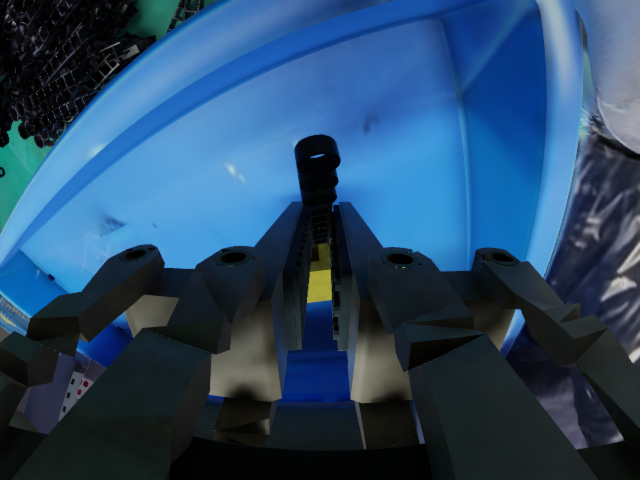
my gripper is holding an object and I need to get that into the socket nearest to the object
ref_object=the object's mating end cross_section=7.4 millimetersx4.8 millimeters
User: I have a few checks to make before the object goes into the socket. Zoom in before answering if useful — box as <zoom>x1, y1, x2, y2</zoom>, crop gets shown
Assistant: <zoom>280, 190, 400, 310</zoom>
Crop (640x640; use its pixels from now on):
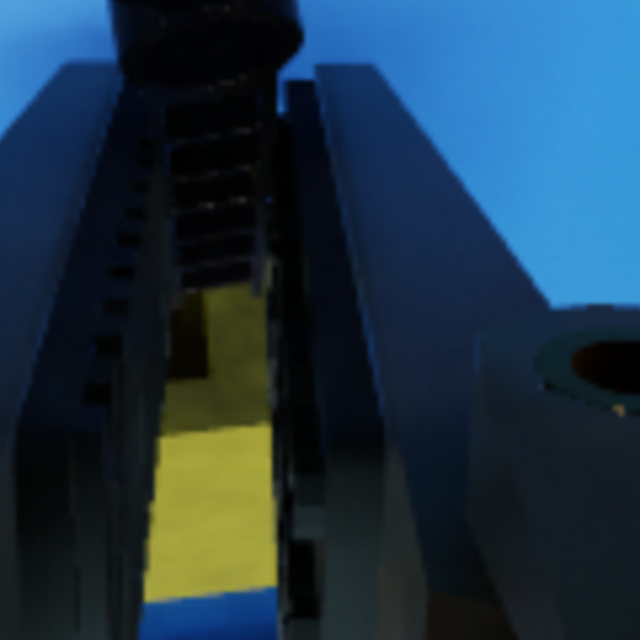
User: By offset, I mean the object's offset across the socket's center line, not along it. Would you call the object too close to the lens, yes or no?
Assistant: Yes
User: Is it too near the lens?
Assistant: Yes
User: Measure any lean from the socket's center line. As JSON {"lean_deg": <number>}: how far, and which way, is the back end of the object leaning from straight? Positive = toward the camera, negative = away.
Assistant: {"lean_deg": 13.3}
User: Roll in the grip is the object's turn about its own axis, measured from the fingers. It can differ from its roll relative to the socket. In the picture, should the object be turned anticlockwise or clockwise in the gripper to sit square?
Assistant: clockwise
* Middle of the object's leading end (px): (212, 275)
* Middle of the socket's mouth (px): (137, 333)
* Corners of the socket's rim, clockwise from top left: (61, 292), (203, 275), (217, 376), (69, 394)
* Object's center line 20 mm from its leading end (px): (210, 188)
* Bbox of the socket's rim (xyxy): [61, 275, 217, 394]
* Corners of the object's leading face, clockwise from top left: (162, 255), (253, 240), (263, 296), (172, 311)
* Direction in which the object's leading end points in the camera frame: [0.01, 0.30, 0.95]
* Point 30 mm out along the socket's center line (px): (108, 134)
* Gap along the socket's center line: 13.2 mm
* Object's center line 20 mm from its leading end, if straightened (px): (204, 128)
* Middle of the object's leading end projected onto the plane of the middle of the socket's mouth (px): (217, 352)
